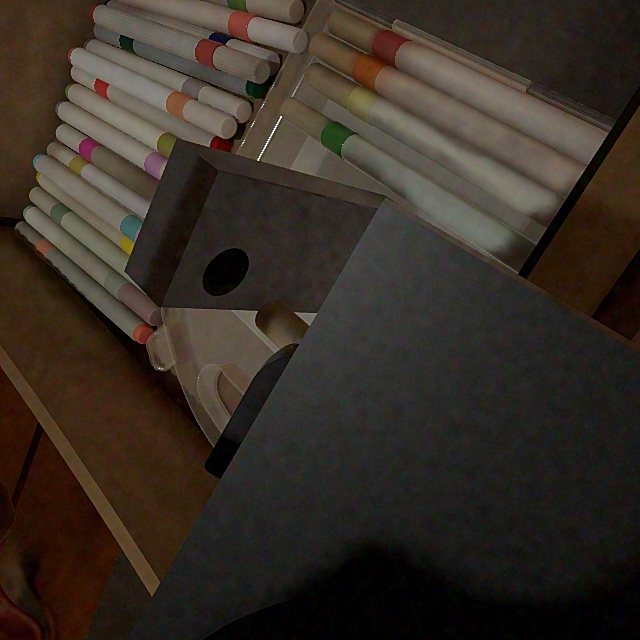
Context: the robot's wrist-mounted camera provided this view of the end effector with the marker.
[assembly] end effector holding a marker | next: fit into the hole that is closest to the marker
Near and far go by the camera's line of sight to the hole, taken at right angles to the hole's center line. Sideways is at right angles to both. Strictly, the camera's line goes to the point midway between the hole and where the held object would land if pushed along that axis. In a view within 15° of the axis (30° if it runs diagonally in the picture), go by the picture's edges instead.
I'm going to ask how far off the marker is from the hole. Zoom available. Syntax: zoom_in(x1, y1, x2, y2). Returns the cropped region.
zoom_in(160, 240, 320, 400)
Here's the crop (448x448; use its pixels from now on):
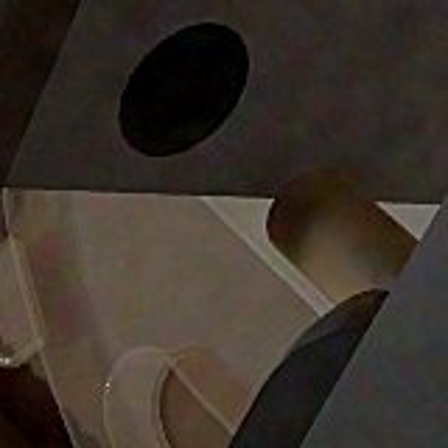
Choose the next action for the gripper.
Shift the marker 10 mm toward the camera. Then push it straight in.
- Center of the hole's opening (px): (185, 91)
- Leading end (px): (302, 205)
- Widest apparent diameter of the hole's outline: 156 px
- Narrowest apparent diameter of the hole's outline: 102 px
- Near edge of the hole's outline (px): (145, 55)
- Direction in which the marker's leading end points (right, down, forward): [-0.63, -0.54, 0.56]
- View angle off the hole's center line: 49°
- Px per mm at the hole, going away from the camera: 6.8
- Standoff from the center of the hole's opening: 13 mm
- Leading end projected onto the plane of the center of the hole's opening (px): (228, 138)
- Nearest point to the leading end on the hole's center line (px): (261, 159)
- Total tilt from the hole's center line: 2°
